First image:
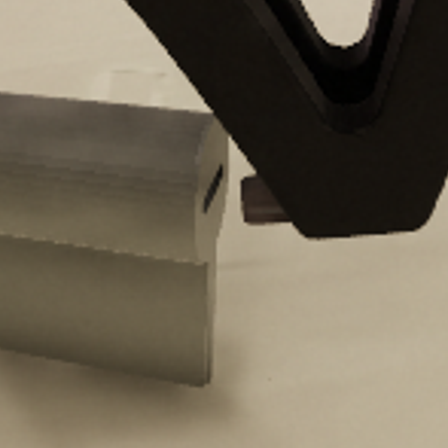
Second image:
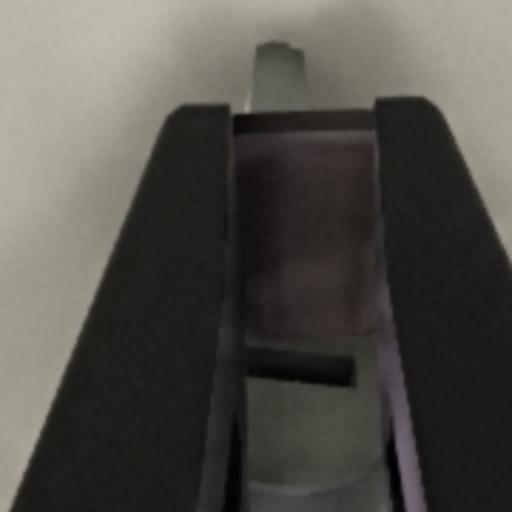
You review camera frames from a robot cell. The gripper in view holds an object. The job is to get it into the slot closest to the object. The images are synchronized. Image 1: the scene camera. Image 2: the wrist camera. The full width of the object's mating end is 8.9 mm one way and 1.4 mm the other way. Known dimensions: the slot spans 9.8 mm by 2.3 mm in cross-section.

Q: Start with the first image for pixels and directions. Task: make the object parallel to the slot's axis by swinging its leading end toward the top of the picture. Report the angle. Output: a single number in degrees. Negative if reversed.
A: 12

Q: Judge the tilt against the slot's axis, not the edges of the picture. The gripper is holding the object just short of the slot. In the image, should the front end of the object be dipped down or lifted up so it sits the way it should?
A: up

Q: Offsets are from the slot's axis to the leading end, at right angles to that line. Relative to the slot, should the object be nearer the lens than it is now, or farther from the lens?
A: Farther

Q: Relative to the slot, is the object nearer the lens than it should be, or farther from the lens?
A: Nearer

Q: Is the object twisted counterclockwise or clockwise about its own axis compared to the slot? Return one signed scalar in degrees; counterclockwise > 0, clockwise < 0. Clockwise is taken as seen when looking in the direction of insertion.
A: 1

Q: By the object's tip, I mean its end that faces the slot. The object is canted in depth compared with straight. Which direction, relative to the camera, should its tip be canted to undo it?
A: Away from the camera

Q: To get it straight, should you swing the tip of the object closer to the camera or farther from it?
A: farther

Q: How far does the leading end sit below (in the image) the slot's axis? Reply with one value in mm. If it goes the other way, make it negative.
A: 0.8

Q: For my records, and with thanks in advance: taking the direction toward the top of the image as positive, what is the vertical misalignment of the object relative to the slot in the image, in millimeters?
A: -0.8 mm
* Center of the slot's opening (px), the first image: (213, 189)
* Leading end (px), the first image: (240, 200)
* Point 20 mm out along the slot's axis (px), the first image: (381, 211)
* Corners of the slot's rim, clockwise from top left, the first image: (222, 159), (222, 176), (202, 220), (202, 202)
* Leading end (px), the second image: (313, 330)
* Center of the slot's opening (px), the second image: (276, 364)
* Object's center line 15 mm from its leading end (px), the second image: (302, 180)
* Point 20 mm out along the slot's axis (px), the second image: (326, 133)
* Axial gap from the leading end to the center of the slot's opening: 3.7 mm
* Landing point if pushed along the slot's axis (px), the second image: (304, 368)
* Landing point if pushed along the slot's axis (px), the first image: (209, 196)

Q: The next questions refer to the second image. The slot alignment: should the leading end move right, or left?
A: Left

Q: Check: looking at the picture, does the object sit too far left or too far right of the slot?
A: Too far right
